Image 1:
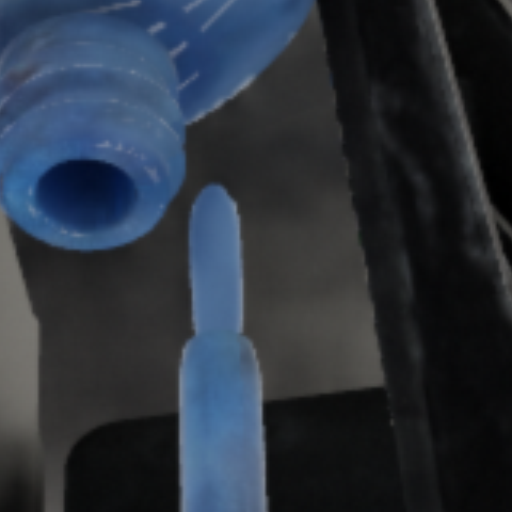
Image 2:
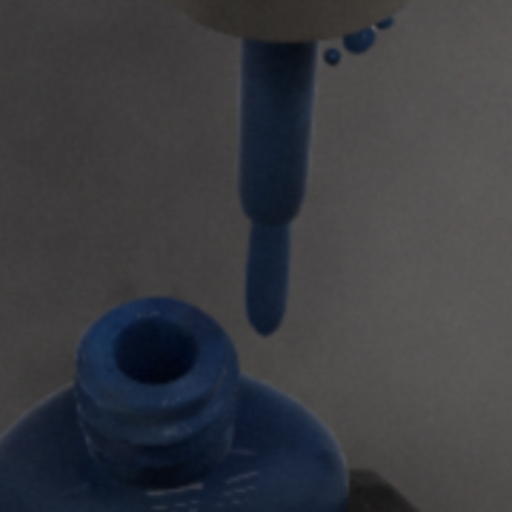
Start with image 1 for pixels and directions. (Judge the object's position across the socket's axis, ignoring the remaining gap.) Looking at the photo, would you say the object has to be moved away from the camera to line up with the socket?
Yes

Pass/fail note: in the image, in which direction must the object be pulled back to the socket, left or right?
Left

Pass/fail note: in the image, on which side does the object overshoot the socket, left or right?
Right

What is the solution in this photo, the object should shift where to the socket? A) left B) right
A
